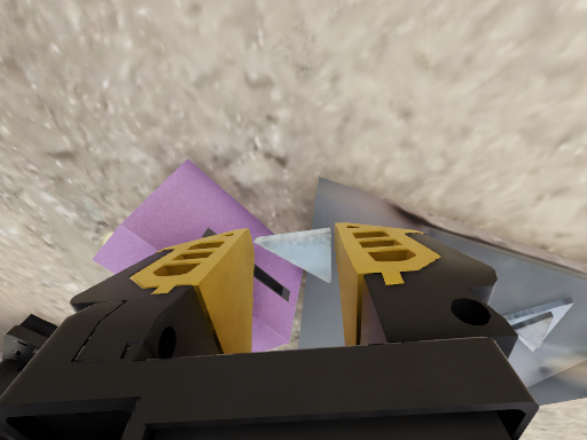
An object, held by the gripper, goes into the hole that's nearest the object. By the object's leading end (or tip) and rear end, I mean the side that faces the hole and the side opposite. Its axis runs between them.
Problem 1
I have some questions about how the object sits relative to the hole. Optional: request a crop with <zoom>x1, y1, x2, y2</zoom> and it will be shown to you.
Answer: <zoom>150, 160, 390, 400</zoom>
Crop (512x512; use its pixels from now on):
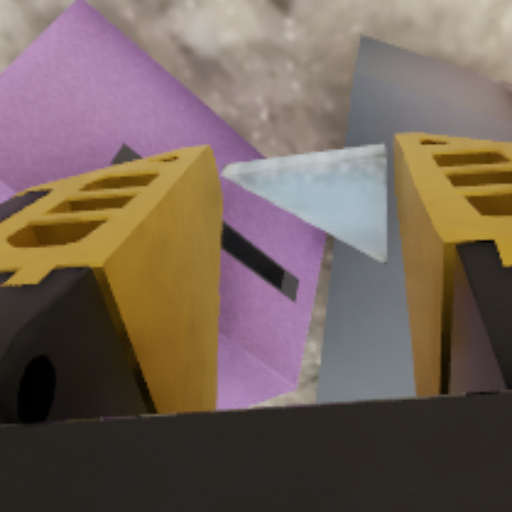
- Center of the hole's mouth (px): x=213, y=227
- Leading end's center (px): x=308, y=217
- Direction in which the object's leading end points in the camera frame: [-0.61, 0.63, 0.48]
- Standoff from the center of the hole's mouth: 25 mm
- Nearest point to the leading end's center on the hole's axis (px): x=285, y=182
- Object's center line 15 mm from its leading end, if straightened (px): x=361, y=187
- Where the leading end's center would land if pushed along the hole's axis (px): x=234, y=259
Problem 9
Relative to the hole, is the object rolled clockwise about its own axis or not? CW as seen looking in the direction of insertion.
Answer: No
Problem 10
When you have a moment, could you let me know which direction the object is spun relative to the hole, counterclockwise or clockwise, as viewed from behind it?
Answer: Counterclockwise
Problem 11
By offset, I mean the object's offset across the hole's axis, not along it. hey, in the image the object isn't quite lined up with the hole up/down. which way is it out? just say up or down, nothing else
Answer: down
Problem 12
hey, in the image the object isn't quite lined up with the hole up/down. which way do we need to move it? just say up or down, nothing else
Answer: up
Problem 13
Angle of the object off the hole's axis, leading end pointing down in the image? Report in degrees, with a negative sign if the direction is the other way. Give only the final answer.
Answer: +10.4
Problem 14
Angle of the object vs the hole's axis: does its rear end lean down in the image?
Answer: No
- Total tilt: 10.5°
